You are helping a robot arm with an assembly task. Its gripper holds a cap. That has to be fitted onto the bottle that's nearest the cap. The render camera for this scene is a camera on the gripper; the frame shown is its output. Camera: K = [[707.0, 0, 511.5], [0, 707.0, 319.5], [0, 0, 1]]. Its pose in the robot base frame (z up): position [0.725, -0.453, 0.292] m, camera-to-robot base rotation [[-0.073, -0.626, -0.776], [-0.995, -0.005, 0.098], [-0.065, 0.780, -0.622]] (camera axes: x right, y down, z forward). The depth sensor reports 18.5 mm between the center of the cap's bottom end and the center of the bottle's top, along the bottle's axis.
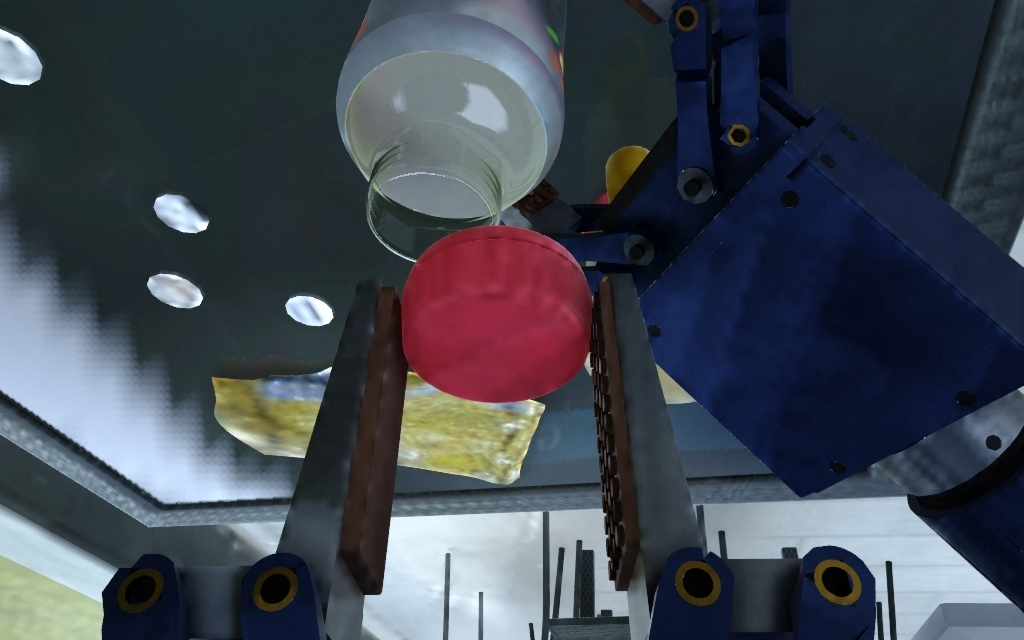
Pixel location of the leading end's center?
[497, 287]
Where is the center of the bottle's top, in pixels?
[430, 221]
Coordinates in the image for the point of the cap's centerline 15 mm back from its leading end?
[496, 342]
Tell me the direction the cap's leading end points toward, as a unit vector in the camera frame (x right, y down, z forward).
[0.00, -0.76, 0.65]
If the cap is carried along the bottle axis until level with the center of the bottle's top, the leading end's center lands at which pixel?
[503, 227]
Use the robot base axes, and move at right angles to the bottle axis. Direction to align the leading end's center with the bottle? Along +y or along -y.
+y
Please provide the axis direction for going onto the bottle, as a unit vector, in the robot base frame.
[0.00, 0.00, -1.00]
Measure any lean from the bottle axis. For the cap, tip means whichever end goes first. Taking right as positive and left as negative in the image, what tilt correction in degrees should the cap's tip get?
3.3°
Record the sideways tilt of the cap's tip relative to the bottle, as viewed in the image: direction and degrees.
Left, 3.3°
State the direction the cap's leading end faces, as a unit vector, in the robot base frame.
[-0.03, 0.07, -1.00]
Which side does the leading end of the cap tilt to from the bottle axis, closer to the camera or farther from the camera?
farther
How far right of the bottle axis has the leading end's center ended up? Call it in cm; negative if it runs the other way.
1.67
